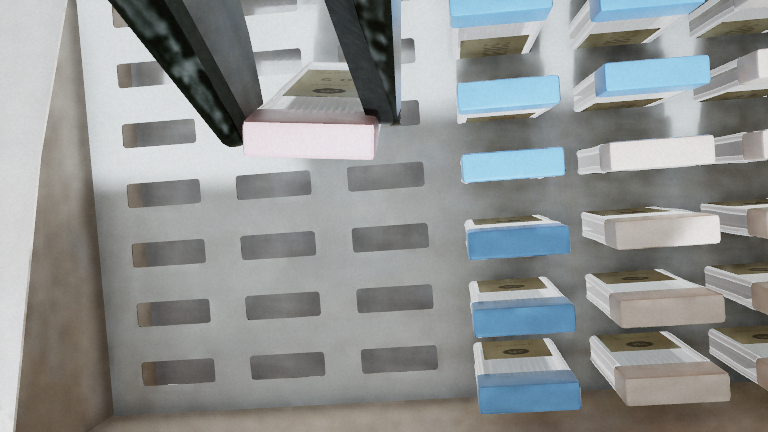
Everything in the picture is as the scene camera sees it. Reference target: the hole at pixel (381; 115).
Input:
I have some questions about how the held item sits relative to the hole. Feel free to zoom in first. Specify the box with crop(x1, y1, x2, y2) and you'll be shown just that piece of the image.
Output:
crop(240, 0, 480, 240)
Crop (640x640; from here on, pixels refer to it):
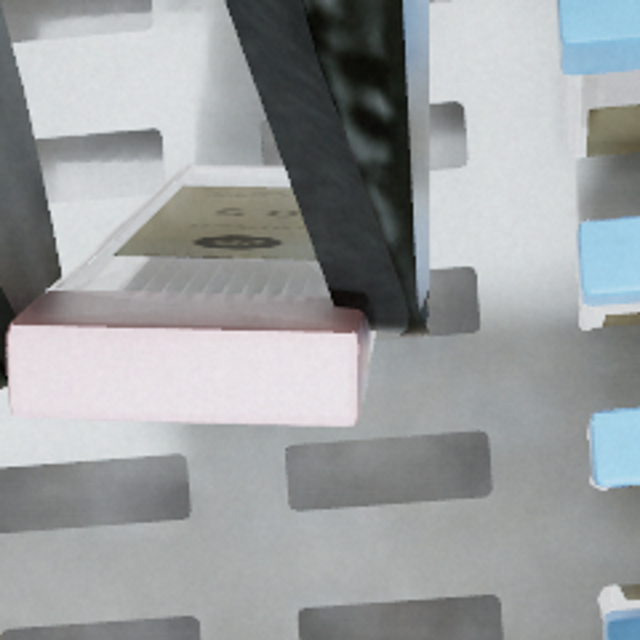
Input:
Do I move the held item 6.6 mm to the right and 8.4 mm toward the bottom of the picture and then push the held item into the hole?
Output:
No. Tilt the held item's back end 3° to the left and 15° toward the top of the picture, pivoting on its leading end. Turn it 6° anticlockwise, as seen from its back end. Then make that move, and slide it straight in.
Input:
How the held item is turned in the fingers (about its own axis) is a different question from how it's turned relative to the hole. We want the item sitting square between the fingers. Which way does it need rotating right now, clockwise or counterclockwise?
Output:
It needs rotating counterclockwise, by 12°.
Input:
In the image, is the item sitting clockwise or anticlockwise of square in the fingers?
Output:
clockwise
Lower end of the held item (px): [289, 198]
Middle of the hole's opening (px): [376, 307]
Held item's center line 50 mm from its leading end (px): [228, 299]
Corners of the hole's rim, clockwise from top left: [271, 281], [477, 264], [482, 333], [276, 350]
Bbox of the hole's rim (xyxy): [271, 264, 482, 350]
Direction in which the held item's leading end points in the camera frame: [0.03, -0.29, 0.96]
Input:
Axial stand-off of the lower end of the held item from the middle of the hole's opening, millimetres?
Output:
Unclear when looking along the axis: about 0 to 17 mm. A look from the side would help.
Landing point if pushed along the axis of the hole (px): [299, 208]
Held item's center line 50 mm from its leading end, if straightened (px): [186, 87]
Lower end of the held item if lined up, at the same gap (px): [369, 300]
